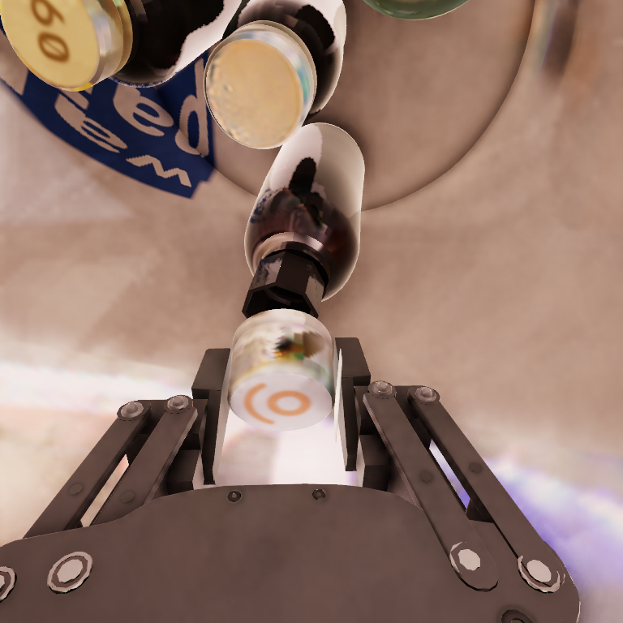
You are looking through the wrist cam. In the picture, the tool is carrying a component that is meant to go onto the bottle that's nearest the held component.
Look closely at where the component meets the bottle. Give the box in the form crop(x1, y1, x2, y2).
crop(160, 240, 360, 440)
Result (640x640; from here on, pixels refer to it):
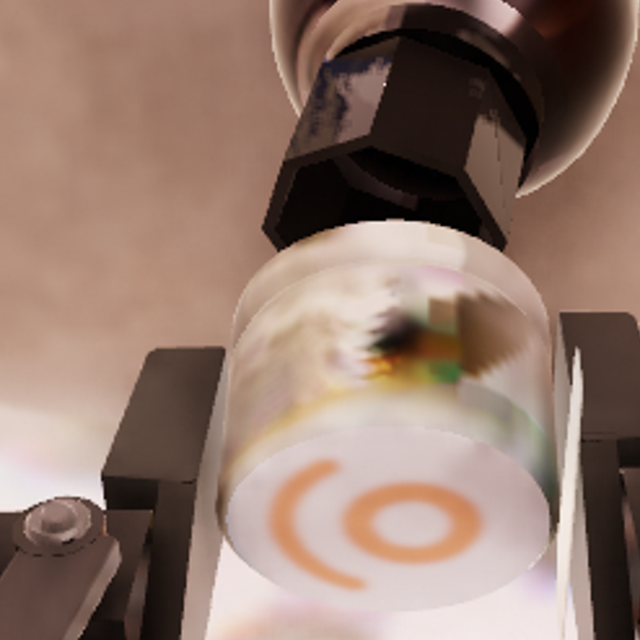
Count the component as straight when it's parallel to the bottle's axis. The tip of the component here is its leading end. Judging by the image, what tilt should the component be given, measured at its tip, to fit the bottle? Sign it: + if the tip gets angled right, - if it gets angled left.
10°
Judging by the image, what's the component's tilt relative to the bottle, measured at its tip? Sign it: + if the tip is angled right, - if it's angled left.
-10°
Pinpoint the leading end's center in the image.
(393, 341)
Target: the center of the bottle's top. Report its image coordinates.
(382, 234)
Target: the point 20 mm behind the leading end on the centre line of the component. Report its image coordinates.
(389, 515)
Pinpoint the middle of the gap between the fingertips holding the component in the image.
(392, 407)
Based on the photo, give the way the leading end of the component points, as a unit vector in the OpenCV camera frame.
[-0.03, -0.69, 0.73]
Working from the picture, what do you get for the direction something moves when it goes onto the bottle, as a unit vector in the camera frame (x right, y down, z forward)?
[0.14, -0.66, 0.74]
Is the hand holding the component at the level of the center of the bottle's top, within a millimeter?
no
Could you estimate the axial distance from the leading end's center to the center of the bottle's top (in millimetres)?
15 mm
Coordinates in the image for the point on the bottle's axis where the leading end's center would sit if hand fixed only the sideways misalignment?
(352, 335)
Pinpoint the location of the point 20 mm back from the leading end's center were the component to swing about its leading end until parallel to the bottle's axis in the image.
(350, 509)
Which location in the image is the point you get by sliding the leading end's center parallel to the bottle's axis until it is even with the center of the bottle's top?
(419, 239)
